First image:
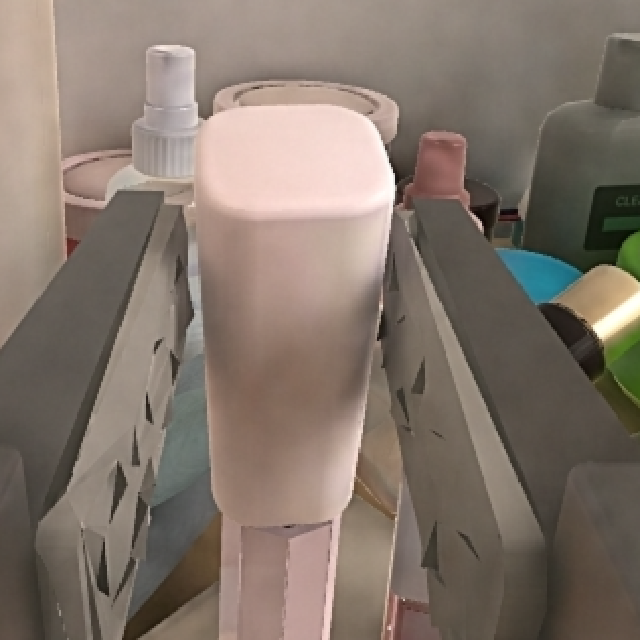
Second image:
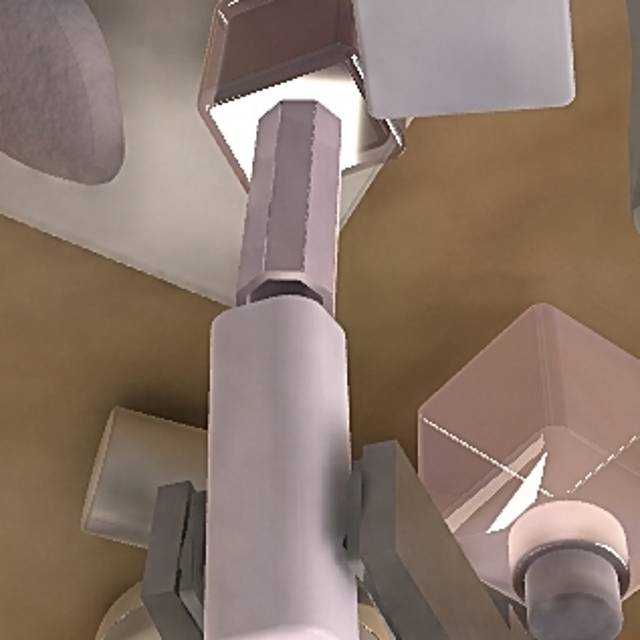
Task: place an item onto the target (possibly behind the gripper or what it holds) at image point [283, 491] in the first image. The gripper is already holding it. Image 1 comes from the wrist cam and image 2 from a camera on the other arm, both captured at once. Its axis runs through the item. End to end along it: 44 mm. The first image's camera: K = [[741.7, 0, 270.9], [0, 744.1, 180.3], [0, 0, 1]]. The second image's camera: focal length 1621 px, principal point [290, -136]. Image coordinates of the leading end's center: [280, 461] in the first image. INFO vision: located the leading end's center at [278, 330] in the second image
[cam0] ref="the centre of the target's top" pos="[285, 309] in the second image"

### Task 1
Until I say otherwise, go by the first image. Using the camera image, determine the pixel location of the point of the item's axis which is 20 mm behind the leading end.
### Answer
[284, 343]
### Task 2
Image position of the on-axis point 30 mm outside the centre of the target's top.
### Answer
[297, 260]
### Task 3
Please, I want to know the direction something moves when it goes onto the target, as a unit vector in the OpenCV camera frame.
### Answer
[-0.04, 0.94, 0.34]
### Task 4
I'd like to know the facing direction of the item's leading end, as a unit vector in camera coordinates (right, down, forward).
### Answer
[-0.01, 0.81, 0.59]
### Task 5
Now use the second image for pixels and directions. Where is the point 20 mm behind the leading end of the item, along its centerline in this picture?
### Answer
[280, 471]
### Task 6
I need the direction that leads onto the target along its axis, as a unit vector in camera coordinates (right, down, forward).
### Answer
[0.06, -0.46, 0.88]
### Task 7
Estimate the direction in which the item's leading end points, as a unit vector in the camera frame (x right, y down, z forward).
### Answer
[-0.02, -0.68, 0.73]
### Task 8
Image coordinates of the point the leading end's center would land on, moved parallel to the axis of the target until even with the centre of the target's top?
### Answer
[280, 308]
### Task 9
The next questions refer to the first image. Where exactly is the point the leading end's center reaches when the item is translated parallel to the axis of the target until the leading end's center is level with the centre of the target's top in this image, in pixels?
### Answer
[278, 489]
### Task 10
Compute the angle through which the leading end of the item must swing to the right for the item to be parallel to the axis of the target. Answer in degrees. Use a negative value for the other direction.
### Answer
-1
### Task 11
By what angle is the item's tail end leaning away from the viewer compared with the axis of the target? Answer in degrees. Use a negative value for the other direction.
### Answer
-16
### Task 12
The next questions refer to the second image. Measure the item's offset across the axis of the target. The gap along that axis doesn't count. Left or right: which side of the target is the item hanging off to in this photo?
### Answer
left
